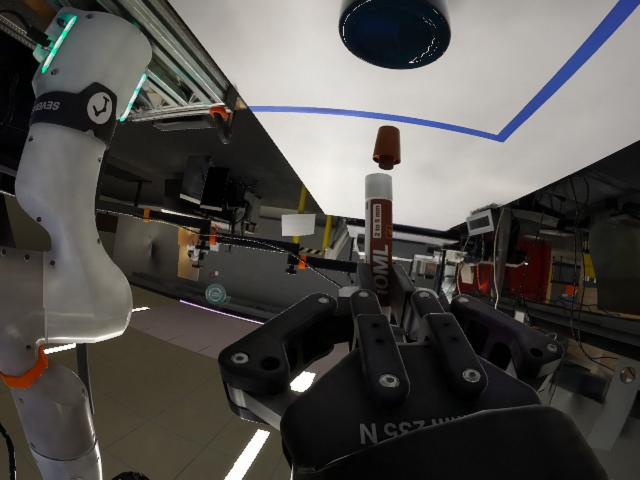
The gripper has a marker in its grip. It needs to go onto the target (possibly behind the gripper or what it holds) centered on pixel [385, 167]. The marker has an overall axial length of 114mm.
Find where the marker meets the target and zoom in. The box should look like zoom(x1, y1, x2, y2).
zoom(330, 130, 430, 230)
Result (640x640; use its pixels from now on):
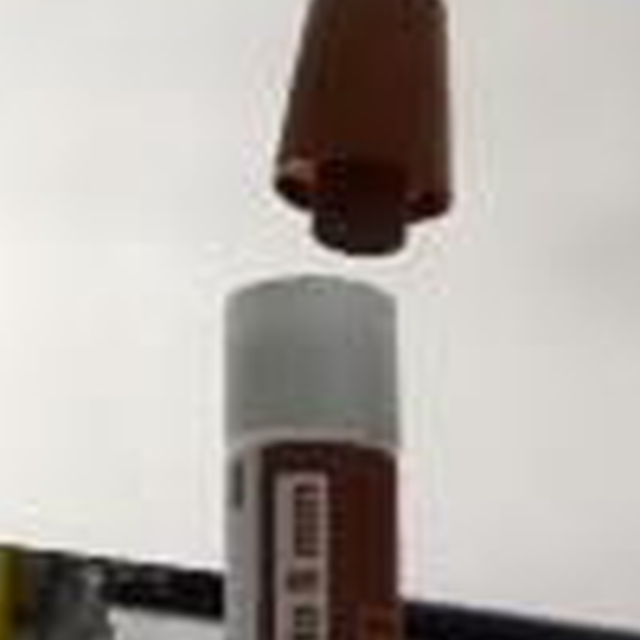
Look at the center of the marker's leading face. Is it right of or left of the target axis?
left
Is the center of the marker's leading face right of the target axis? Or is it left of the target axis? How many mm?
left, 4.1 mm
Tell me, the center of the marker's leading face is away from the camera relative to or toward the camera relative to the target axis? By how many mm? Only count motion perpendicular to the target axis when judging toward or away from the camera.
away, 1.1 mm
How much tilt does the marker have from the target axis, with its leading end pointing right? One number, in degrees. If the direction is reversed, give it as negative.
-7
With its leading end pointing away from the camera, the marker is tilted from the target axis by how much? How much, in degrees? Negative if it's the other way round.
3
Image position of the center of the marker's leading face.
(310,305)
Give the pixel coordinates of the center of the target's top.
(357,242)
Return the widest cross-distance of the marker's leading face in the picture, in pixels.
173 px
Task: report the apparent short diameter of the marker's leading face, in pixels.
60 px
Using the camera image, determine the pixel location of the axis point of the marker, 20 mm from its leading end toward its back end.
(312,494)
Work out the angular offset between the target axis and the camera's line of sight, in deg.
70°
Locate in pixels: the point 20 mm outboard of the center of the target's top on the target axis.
(338,430)
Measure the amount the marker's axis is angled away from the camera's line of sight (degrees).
70°
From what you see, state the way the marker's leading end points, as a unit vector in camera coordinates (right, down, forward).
[0.04, -0.99, 0.13]
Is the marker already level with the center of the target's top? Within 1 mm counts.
no
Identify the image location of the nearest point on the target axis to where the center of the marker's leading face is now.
(351,307)
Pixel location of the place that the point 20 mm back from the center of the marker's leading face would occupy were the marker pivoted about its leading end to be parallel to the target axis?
(289,495)
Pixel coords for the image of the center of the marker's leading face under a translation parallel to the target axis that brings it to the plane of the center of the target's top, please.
(317,241)
